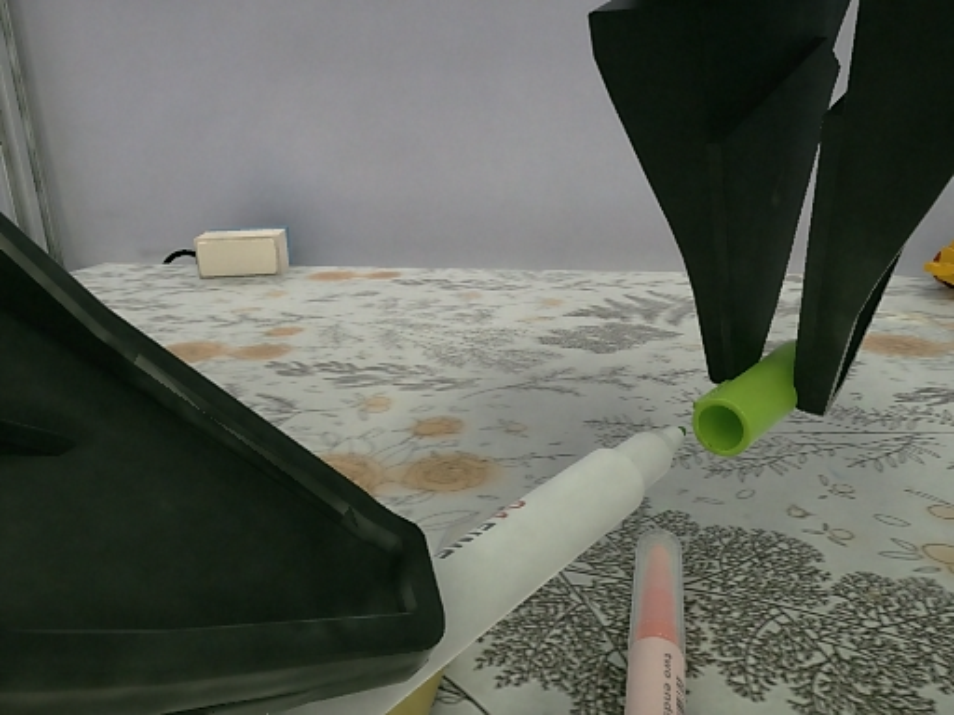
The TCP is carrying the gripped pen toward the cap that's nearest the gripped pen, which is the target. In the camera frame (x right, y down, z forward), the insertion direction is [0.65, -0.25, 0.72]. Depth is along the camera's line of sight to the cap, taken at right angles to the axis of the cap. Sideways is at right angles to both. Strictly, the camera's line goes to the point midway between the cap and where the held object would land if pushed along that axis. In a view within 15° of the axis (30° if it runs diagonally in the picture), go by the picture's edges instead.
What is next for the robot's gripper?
Move the gripped pen 3.4 mm down in the image. Then push it straight in.
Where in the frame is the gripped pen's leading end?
(684,429)
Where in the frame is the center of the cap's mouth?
(720,427)
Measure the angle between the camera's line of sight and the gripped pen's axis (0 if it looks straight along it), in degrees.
33
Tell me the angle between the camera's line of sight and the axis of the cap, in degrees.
31
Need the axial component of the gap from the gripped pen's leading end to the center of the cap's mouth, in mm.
9.4
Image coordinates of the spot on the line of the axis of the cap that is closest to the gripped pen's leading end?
(697,445)
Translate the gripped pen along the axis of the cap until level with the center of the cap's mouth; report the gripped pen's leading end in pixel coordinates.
(707,412)
